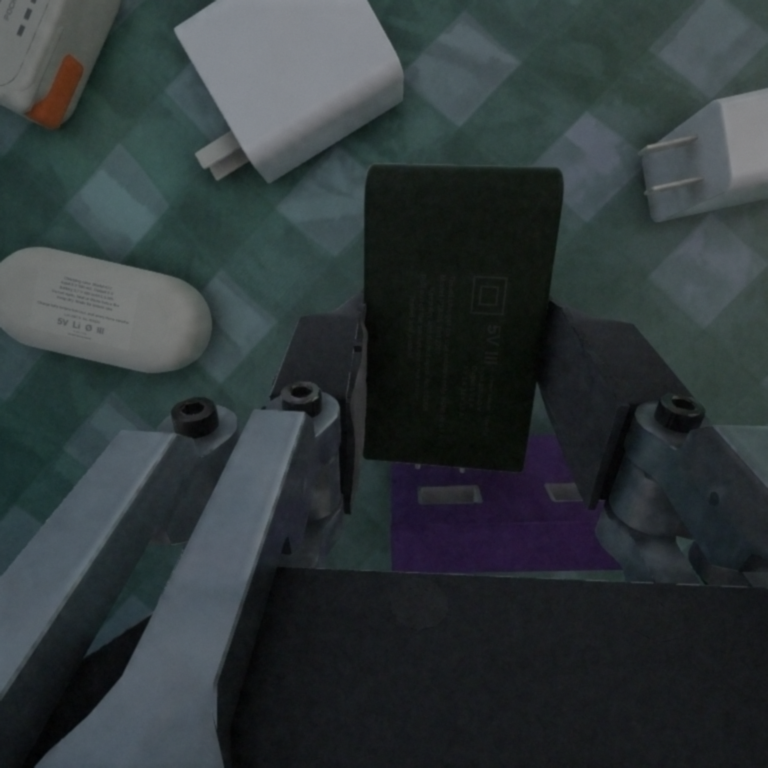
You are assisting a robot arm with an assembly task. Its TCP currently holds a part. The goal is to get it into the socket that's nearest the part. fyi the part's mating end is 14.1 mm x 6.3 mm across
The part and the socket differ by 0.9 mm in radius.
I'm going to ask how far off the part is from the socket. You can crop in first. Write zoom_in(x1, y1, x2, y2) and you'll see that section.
zoom_in(290, 290, 550, 550)
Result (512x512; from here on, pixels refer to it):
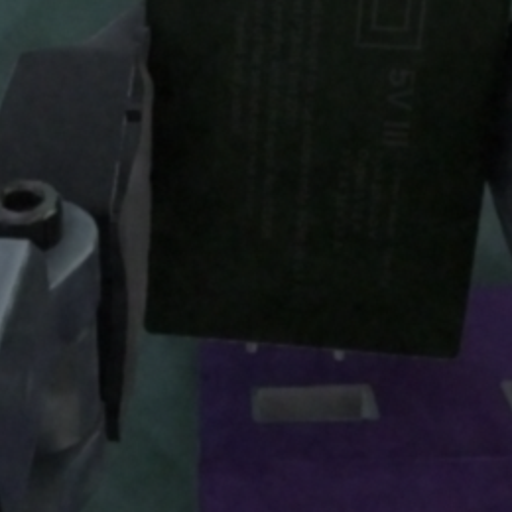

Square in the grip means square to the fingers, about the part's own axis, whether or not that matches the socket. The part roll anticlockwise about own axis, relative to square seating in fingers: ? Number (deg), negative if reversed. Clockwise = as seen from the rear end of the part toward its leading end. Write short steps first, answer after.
Across its leading end, its midline runs from (247, 342) to (343, 351)
Square in the fingers, that would run from (247, 345) to (343, 348)
So it's rolled about 5° clockwise
So: -5

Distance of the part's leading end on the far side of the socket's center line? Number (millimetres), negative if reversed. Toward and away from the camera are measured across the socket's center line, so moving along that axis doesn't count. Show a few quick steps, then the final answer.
Leading end at (295, 346), socket at (313, 402)
Gap along the axis ≈ 7.8 mm
Pushed straight in, it lands at (294, 391)
Its miss has a component of 10.1 px further from the camera
Scale that way ≈ 3.84 px/mm
Offset = 10.1 / 3.84 = 2.6 mm
So: +2.6

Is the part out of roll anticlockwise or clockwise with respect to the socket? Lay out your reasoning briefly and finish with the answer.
Across its leading end, its midline runs from (247, 342) to (343, 351)
Matched to the socket, that would run from (247, 345) to (343, 348)
So it's rolled about 7° clockwise
So: Clockwise

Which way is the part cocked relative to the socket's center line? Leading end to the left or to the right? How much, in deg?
3 degrees left

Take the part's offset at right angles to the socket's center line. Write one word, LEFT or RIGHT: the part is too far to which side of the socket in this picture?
LEFT

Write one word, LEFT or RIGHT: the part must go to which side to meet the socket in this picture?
RIGHT
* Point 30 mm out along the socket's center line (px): (316, 216)
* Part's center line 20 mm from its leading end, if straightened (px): (296, 222)
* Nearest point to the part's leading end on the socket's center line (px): (313, 357)
